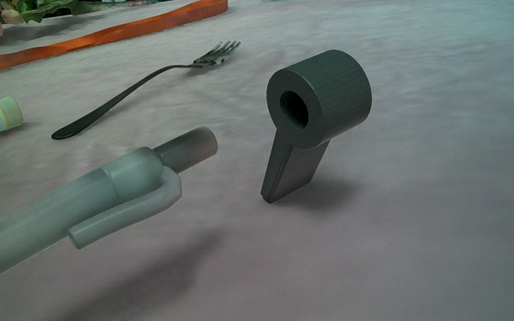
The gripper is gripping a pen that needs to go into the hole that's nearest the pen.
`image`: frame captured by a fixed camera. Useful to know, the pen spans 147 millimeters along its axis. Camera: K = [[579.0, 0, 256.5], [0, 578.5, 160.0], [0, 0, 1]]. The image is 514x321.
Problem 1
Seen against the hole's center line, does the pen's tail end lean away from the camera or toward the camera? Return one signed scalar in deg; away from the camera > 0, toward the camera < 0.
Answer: 1
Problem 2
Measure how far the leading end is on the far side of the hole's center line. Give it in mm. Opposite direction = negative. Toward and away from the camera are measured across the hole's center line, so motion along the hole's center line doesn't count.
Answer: 4.5
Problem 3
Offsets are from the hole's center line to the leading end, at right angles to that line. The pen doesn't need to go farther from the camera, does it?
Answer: No, it doesn't.
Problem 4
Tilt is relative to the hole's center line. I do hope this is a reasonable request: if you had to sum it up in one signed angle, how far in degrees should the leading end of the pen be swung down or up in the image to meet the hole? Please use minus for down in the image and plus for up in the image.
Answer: -3°
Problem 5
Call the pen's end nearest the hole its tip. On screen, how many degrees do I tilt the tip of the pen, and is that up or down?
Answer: 3°, down
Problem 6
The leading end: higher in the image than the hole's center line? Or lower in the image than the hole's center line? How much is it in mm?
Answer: Higher, 2.8 mm
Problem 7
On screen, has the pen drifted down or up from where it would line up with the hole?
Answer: Up
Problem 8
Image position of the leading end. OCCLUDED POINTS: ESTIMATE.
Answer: x=210, y=138
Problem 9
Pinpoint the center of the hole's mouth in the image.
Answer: x=293, y=110
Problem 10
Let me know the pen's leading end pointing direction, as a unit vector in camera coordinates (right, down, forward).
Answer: [0.75, -0.44, 0.50]
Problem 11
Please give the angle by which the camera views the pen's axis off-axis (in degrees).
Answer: 63°
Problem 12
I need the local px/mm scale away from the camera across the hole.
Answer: 1.7
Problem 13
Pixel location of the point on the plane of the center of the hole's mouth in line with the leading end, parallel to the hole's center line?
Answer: x=283, y=106
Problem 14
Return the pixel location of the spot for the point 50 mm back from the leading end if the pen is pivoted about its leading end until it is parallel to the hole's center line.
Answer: x=69, y=202
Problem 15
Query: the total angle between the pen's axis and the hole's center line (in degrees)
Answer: 4°
